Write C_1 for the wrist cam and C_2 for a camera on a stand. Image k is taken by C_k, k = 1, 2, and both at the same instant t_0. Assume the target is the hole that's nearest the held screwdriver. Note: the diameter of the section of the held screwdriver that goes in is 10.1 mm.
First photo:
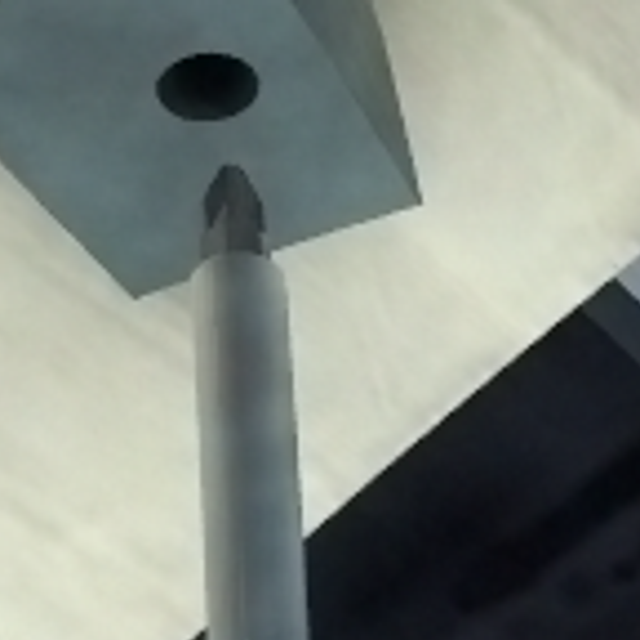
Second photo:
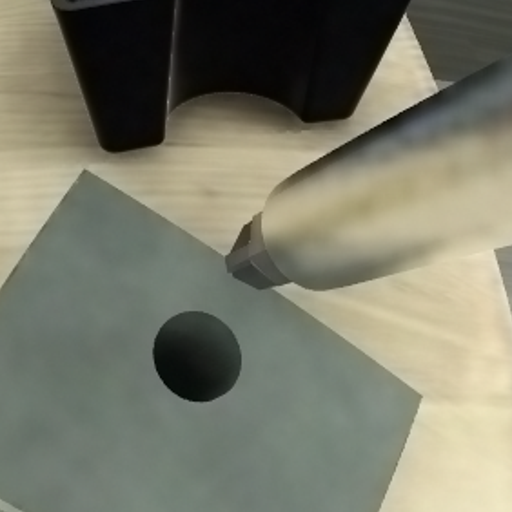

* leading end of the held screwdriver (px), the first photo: [230, 169]
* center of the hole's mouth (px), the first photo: [208, 87]
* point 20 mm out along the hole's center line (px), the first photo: [227, 207]
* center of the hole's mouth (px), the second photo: [198, 355]
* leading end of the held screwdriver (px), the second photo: [235, 265]
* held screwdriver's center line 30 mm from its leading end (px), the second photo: [444, 179]
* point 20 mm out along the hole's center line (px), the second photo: [268, 310]
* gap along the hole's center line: 19.0 mm
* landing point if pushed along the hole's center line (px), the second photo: [176, 317]
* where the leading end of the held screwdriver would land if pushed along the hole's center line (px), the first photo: [211, 55]
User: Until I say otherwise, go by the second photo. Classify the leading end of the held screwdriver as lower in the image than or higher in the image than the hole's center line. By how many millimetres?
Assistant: higher, 4.8 mm
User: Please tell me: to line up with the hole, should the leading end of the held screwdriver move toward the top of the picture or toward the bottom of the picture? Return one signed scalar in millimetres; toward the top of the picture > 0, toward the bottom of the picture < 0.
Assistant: -4.8
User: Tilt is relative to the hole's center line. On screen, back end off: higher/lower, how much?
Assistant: Lower, 8.8°
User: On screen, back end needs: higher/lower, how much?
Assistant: Higher, 8.8°
